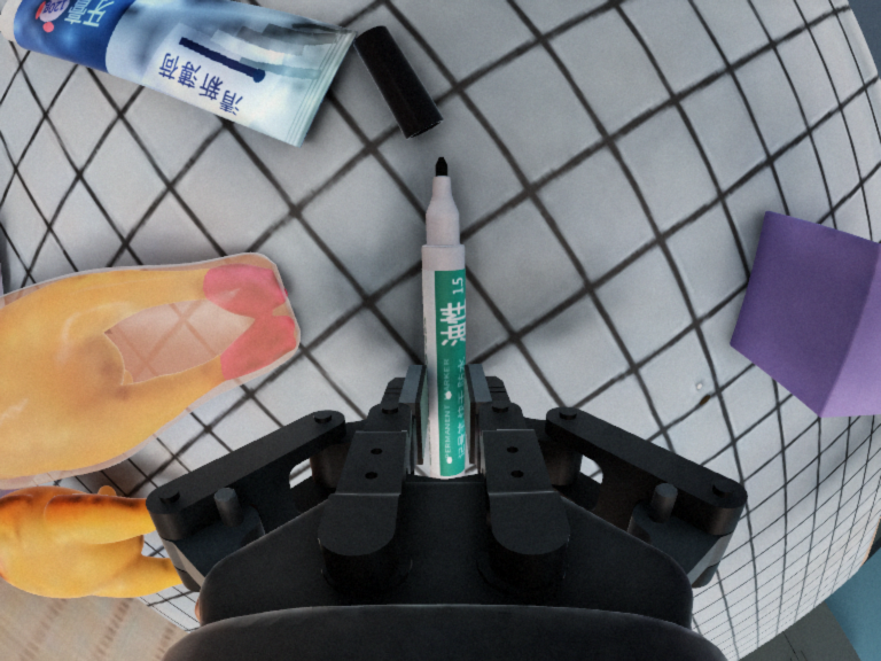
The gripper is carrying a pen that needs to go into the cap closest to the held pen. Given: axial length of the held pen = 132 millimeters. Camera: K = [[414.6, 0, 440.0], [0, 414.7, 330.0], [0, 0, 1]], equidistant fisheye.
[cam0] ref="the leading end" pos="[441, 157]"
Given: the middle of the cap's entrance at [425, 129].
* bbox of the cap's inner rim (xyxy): [410, 121, 440, 138]
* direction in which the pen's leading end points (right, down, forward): [-0.02, -0.96, -0.27]
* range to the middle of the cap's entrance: 14.9 cm
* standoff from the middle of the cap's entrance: 11 mm
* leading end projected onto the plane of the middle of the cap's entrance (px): [425, 129]
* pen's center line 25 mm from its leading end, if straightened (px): [474, 218]
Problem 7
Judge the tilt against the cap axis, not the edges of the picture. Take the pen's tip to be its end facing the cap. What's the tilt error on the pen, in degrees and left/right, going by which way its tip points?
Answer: 27° right
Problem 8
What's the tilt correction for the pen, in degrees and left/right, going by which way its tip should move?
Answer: 27° left
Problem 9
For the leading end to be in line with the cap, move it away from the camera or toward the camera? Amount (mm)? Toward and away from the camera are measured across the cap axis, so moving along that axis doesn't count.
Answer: Hard to tell from this view: somewhere between 12 mm toward and 8 mm away. A closer look or another angle would help.
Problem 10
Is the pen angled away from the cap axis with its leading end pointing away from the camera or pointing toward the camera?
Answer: away
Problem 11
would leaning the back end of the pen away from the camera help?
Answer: yes
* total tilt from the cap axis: 28°
